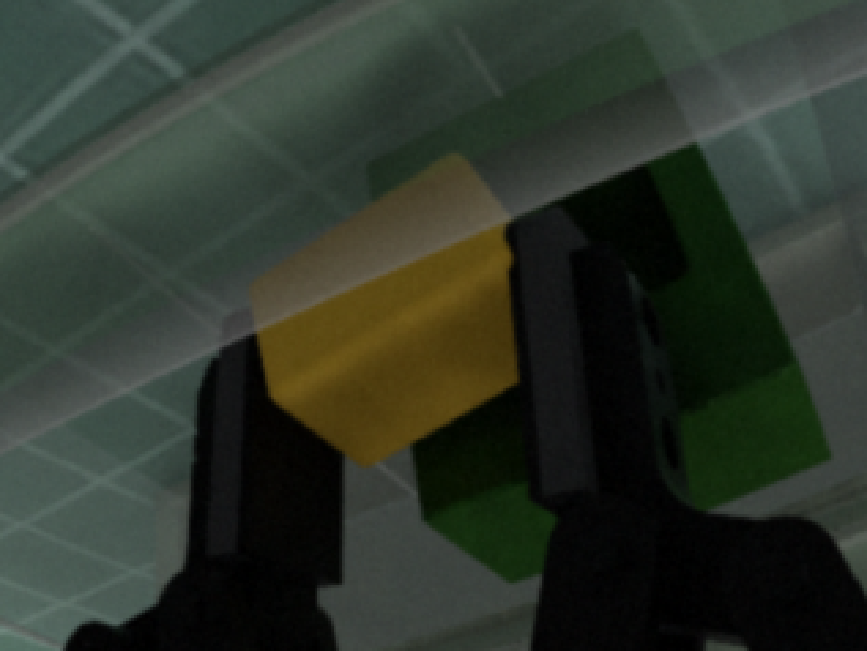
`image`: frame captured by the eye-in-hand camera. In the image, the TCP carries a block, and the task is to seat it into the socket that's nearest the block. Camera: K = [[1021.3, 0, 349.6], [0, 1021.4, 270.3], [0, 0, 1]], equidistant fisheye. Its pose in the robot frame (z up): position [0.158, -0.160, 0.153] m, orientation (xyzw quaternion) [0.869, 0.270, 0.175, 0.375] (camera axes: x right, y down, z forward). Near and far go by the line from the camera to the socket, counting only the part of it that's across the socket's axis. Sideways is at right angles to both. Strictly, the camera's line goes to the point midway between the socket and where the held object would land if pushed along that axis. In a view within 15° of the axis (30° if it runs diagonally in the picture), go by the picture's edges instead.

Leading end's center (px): x=450, y=356
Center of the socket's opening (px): x=557, y=264
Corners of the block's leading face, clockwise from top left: x=334, y=361, x=530, y=241, x=584, y=349, x=365, y=475
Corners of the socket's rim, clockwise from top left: x=438, y=258, x=645, y=159, x=692, y=272, x=462, y=375
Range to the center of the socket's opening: 15.4 cm
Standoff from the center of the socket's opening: 4.4 mm
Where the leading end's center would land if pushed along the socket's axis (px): x=463, y=369
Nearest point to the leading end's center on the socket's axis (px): x=546, y=249

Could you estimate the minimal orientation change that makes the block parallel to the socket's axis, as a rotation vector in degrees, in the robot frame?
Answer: [0, 1, -1]

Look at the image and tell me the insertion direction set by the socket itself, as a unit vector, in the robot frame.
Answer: [0.93, -0.36, 0.00]

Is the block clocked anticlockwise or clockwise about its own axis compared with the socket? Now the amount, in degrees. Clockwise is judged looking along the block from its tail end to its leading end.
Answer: 8° anticlockwise

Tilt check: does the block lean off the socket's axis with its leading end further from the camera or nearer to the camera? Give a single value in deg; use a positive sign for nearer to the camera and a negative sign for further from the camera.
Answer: 1

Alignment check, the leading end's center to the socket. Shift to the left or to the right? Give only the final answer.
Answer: Right

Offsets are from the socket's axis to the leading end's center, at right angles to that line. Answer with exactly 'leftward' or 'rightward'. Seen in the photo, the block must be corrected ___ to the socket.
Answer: rightward

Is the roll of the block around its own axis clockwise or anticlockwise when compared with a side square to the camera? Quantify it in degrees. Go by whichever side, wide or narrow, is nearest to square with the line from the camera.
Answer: 19° clockwise

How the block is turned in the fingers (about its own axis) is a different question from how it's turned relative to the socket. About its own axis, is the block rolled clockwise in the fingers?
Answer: No

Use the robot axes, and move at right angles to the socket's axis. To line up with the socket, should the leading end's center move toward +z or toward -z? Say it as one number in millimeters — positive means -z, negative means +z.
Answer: 10.9

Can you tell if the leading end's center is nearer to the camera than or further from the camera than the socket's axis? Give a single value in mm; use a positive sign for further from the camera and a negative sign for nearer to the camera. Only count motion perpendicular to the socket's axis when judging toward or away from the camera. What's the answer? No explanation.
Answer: -4.0

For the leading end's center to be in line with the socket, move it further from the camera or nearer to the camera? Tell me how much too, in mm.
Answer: 4.0 mm further

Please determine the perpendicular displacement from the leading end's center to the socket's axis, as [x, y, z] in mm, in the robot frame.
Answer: [6.6, 16.9, -10.9]
